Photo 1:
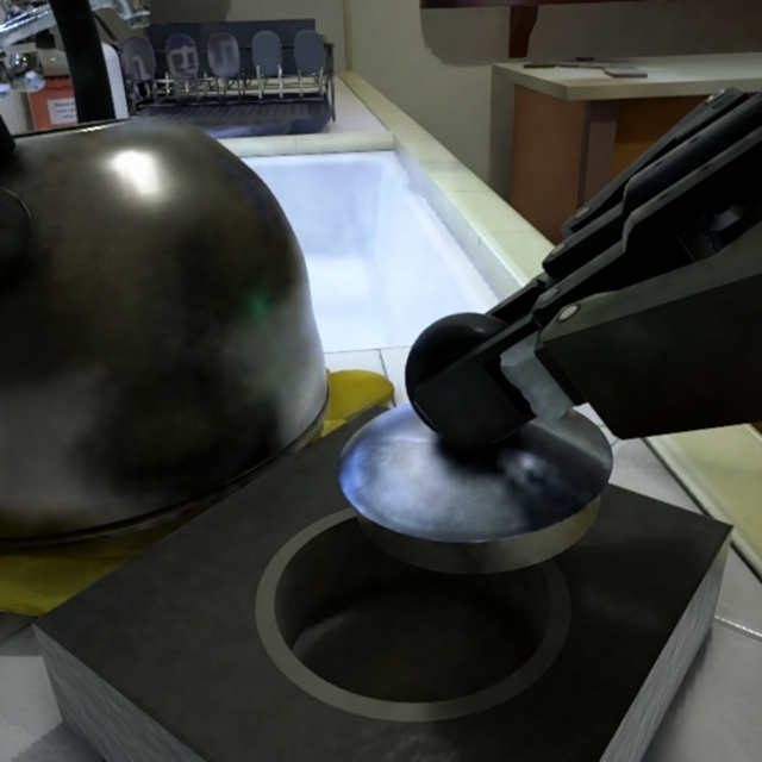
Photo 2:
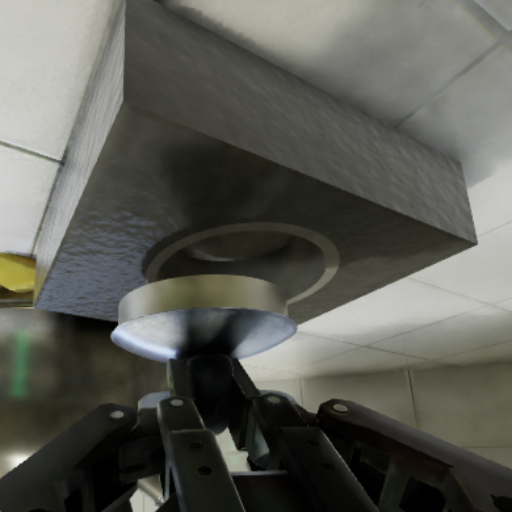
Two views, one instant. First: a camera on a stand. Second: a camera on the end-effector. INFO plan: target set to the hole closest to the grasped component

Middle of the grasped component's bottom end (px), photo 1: [474, 492]
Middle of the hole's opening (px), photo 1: [411, 589]
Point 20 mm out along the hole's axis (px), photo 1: [410, 531]
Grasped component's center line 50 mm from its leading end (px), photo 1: [462, 330]
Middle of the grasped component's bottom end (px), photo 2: [200, 307]
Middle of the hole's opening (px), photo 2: [238, 278]
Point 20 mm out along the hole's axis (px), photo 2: [240, 319]
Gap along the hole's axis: 20.9 mm
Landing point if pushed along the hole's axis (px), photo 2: [199, 262]
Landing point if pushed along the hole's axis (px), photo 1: [473, 551]

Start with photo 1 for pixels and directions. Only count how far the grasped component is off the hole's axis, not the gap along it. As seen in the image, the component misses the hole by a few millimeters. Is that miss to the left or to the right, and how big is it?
To the right, 17.4 mm

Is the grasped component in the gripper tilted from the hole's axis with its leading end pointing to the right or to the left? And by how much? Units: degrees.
Right, 5 degrees

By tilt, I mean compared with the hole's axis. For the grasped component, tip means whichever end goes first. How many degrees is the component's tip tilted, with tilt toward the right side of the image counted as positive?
5°

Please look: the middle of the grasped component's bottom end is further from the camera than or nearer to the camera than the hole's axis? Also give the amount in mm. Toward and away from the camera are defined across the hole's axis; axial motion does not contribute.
Further, 17.3 mm

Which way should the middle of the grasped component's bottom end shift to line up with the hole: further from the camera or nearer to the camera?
Nearer

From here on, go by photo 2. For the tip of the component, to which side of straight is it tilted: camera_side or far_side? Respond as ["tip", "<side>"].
["tip", "camera_side"]

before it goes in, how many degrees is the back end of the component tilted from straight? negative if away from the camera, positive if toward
-5°
